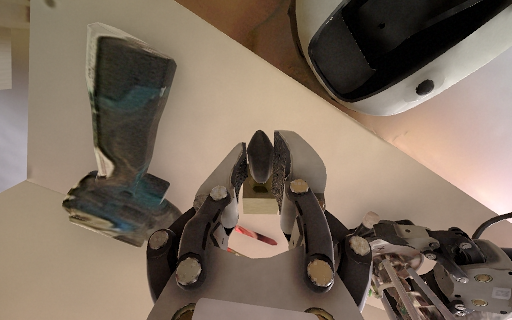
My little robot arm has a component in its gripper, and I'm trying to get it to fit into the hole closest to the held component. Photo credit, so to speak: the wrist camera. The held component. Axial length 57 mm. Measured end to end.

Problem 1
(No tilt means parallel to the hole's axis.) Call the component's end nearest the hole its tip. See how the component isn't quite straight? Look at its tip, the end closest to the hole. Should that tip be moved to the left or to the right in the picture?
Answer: Left
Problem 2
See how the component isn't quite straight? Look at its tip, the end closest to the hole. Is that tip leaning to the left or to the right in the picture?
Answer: Right
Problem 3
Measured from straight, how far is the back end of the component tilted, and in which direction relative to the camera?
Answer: 8°, away from the camera
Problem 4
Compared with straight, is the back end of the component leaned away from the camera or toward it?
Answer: Away from the camera
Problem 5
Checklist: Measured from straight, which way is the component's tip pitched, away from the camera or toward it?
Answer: The tip is pitched 8° toward the camera.
